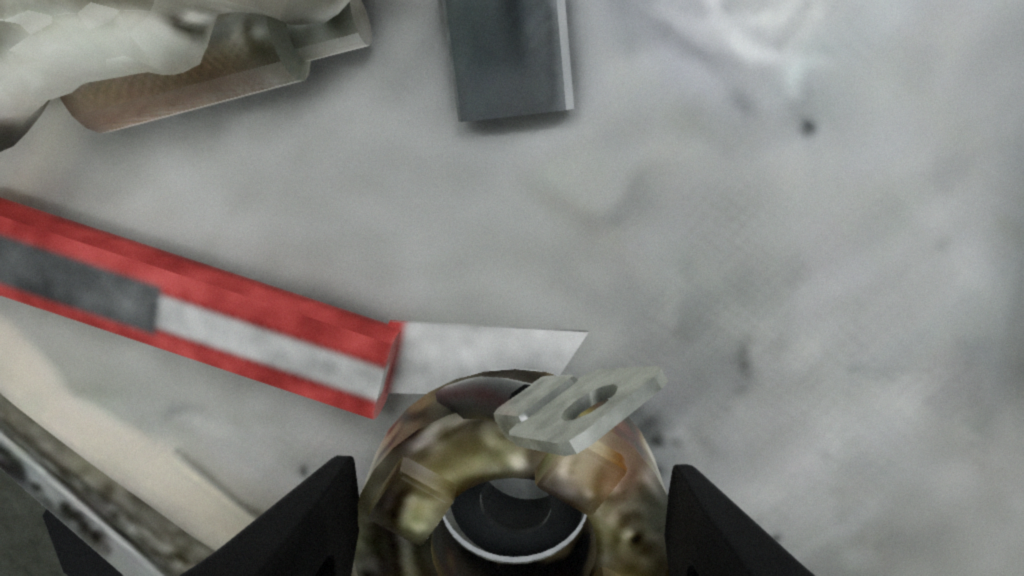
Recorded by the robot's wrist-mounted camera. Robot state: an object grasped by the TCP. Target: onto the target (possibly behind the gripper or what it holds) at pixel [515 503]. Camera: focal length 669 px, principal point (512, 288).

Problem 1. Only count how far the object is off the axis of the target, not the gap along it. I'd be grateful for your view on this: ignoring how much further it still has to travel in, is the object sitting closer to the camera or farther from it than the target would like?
closer

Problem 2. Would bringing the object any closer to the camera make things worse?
Yes

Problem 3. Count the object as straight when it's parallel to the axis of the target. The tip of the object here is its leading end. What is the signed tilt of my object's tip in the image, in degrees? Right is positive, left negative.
-7°
